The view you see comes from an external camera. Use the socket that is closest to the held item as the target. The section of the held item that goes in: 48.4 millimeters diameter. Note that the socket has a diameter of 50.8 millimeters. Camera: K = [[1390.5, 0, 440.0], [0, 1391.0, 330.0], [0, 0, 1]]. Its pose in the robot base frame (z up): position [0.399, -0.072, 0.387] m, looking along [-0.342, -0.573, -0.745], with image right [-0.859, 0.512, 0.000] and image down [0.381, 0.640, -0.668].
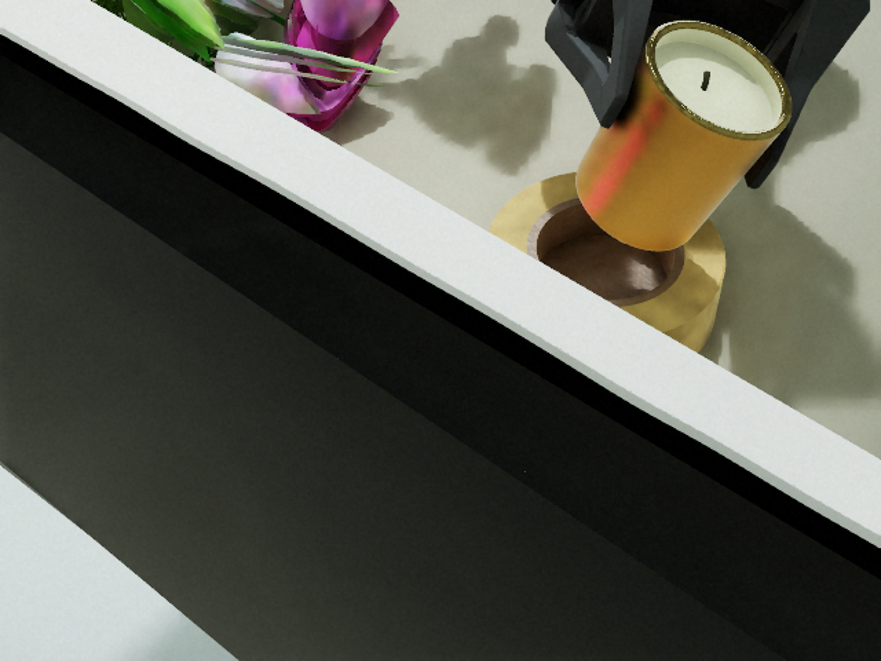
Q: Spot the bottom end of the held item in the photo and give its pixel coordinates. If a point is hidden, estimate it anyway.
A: [634, 201]

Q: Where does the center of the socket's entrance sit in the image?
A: [605, 249]

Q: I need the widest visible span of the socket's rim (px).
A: 139 px

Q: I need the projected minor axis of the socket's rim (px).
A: 97 px

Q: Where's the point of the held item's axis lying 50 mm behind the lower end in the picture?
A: [701, 104]

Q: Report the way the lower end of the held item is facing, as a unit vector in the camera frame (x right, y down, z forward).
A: [-0.34, 0.57, 0.75]

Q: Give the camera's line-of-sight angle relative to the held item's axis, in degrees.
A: 50.1 deg

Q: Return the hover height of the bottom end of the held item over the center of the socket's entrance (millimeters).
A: 24 mm

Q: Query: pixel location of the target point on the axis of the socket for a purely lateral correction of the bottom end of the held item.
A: [611, 200]

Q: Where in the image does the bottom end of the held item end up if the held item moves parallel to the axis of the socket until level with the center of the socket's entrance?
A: [627, 251]

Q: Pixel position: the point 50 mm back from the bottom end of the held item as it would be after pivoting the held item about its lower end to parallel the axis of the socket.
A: [649, 89]

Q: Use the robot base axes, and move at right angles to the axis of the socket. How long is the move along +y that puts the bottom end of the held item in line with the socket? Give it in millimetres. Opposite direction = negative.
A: -5

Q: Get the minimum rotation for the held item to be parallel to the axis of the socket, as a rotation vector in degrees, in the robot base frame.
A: [14, 15, 0]

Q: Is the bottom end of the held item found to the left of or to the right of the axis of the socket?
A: Right

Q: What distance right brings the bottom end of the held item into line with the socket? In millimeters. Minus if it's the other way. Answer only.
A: -8

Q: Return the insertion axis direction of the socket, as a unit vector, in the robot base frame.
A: [0.00, 0.00, -1.00]

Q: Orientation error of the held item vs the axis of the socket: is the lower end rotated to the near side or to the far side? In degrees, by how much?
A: Far side, 1.0 deg

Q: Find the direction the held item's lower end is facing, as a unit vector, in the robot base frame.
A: [0.25, -0.24, -0.94]

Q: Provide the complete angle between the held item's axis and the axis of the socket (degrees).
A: 20.3 deg
